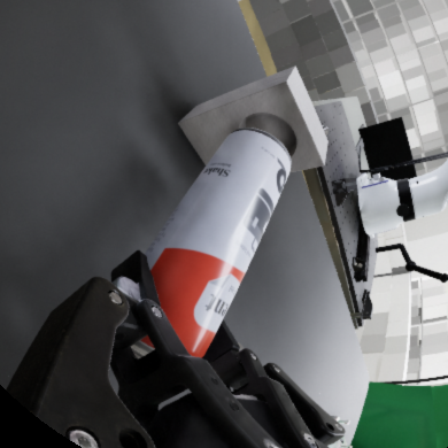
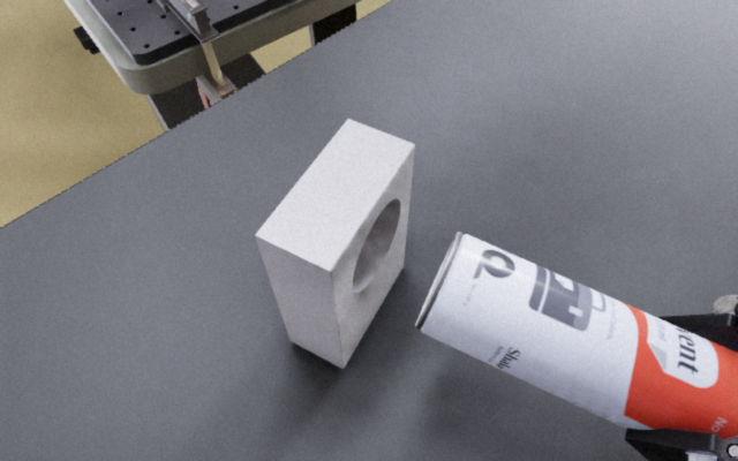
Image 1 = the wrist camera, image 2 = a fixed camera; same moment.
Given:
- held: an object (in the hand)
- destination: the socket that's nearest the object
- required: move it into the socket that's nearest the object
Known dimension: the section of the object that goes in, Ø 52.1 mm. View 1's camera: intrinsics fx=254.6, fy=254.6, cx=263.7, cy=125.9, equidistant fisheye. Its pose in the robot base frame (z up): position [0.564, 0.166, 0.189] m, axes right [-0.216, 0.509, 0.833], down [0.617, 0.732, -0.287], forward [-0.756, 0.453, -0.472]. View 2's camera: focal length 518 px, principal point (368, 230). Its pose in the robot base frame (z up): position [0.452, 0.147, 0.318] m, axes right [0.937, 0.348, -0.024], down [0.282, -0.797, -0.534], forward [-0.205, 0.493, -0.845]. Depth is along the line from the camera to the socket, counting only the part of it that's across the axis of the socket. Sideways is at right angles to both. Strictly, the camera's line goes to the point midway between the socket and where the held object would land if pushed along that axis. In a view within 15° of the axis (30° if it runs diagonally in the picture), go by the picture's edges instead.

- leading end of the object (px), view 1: (258, 155)
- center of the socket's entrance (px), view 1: (266, 139)
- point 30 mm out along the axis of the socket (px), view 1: (255, 161)
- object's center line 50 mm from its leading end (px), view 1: (227, 209)
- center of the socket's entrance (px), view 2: (377, 246)
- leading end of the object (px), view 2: (436, 279)
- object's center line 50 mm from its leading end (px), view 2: (533, 323)
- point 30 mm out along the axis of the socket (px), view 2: (429, 269)
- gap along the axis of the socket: 3.64 cm
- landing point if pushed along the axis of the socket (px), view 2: (369, 249)
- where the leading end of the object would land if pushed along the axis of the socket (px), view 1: (271, 129)
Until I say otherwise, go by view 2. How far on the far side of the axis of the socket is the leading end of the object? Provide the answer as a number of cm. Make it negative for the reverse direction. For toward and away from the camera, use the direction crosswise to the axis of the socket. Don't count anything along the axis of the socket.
-1.20
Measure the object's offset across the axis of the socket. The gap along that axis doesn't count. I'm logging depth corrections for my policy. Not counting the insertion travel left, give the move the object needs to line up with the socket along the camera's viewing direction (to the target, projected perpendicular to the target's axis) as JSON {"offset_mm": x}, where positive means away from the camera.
{"offset_mm": 12.0}
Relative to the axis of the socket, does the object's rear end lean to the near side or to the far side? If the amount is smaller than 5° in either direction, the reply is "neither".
far side
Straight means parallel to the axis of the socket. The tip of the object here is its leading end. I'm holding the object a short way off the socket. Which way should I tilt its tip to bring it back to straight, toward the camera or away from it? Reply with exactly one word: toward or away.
away
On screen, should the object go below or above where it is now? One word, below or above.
above
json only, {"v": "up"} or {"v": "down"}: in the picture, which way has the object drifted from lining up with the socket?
{"v": "down"}
